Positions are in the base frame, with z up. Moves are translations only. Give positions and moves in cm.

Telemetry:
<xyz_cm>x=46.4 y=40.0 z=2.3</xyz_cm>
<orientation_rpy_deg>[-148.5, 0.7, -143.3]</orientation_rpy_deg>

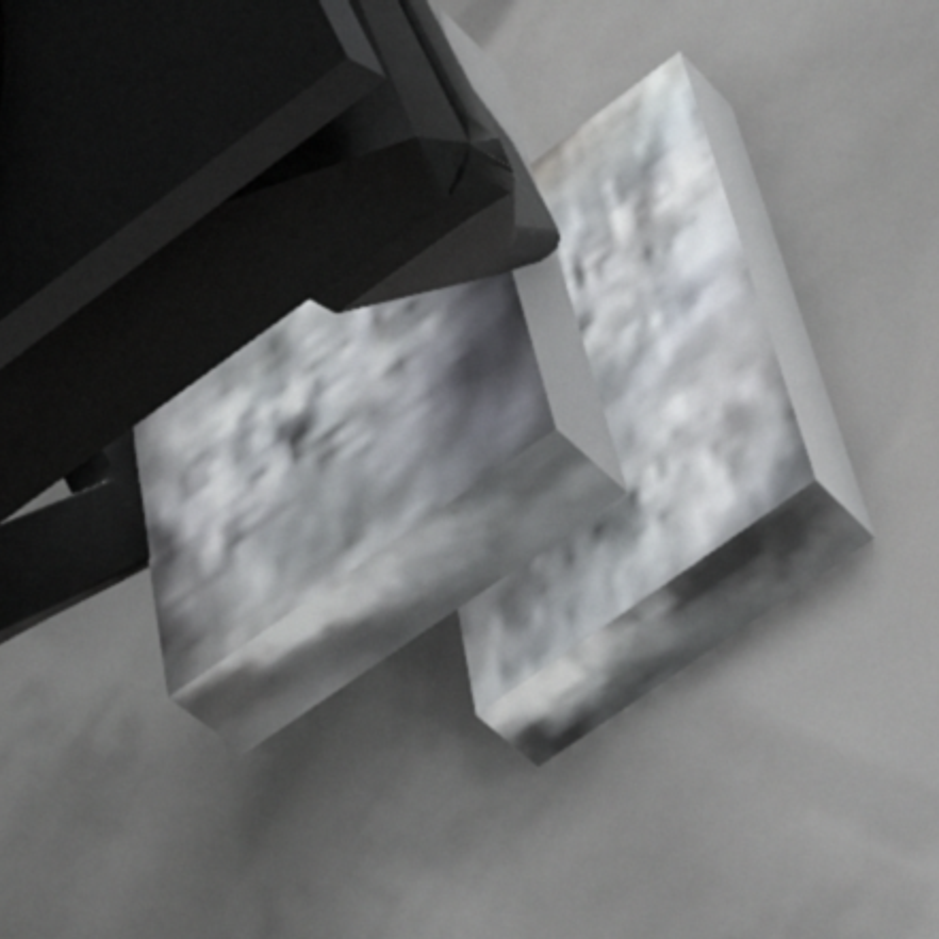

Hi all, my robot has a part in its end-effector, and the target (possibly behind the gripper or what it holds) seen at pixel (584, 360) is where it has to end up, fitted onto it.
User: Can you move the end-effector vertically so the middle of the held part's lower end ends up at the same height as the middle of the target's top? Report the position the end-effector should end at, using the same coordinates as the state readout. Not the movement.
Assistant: x=46.4 y=40.0 z=1.5
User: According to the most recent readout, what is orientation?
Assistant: [-148.5, 0.7, -143.3]
